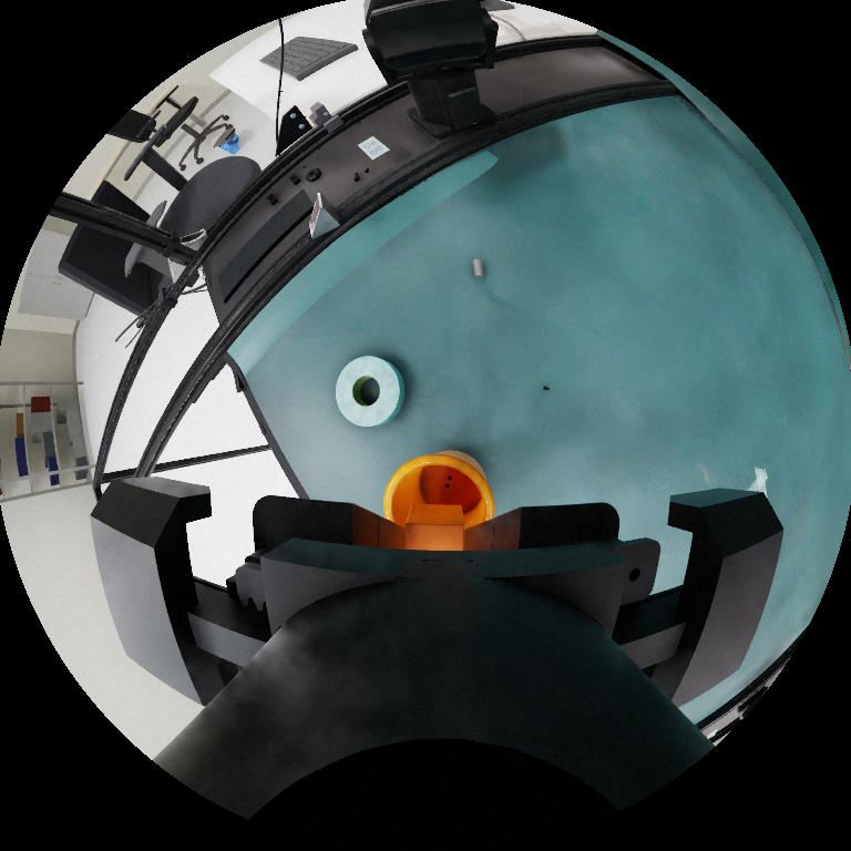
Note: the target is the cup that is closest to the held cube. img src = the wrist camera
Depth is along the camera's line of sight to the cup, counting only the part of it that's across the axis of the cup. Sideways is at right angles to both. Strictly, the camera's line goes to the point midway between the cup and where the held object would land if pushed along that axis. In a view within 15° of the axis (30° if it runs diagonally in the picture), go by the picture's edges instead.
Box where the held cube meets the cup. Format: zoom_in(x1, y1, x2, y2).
zoom_in(320, 380, 550, 610)
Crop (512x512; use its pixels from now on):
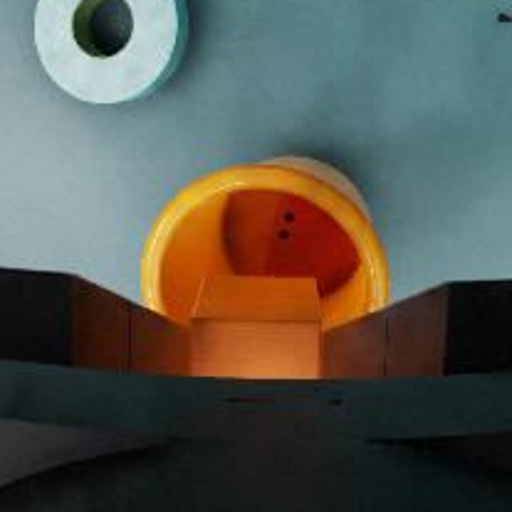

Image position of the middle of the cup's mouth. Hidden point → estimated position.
[259, 291]

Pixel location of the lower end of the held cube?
[258, 325]

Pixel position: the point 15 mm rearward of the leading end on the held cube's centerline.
[256, 354]

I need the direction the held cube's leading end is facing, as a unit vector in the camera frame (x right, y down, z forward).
[0.06, -0.09, 0.99]

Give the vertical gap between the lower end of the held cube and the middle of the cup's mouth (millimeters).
2.4 mm

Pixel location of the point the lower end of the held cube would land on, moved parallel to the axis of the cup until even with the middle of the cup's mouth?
[260, 321]

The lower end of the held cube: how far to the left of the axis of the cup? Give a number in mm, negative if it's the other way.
-3.4

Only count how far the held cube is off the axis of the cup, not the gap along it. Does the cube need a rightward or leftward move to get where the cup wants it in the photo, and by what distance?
Leftward, 3.4 mm

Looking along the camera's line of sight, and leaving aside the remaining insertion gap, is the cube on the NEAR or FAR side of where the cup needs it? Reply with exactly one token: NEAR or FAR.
FAR

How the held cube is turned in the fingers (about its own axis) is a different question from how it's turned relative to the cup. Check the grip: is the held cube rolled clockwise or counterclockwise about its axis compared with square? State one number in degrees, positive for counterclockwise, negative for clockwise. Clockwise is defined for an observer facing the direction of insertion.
0.6

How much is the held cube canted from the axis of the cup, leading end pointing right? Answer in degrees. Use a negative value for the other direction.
-9.4

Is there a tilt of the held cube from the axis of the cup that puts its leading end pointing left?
Yes
